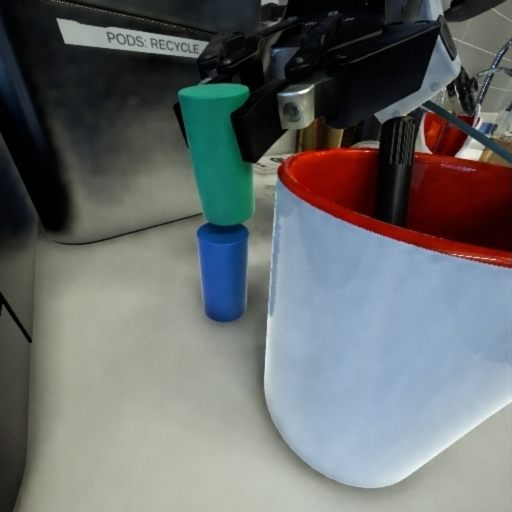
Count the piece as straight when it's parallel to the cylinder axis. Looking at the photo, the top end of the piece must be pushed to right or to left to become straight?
right
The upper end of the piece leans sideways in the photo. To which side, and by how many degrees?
Left, 5.8°
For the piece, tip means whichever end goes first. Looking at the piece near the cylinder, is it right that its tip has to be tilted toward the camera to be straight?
Yes
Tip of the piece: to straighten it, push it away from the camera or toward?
Toward
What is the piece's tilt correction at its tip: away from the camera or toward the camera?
The tip needs 8.2° toward the camera.
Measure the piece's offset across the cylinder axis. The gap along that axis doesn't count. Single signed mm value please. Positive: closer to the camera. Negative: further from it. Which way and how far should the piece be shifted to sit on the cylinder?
6
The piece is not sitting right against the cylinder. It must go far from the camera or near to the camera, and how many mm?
Near to the camera, by 6 mm.
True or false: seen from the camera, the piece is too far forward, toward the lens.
False
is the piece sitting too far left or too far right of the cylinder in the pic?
too far right
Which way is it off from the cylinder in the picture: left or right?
Right
